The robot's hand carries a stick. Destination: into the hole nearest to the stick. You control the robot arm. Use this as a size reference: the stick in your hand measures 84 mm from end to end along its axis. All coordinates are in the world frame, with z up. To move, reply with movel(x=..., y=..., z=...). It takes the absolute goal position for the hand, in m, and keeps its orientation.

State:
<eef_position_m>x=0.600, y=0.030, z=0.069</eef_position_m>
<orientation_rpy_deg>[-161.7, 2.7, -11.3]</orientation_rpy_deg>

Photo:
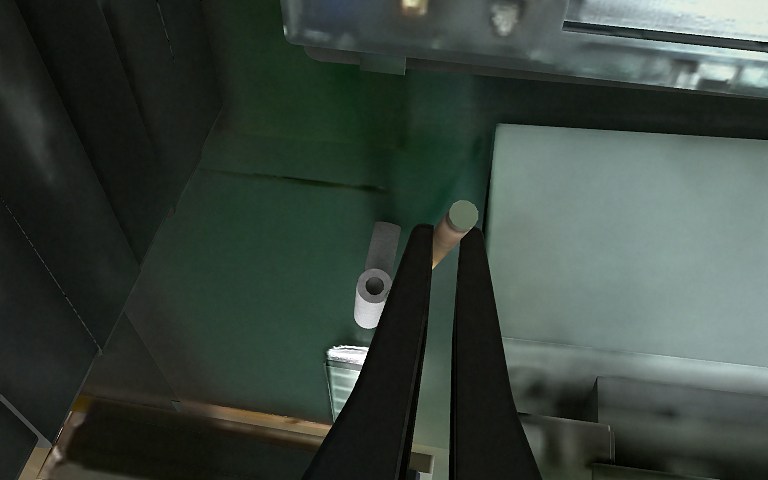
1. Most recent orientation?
[-161.7, 2.7, -11.3]
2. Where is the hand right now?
x=0.600, y=0.030, z=0.069
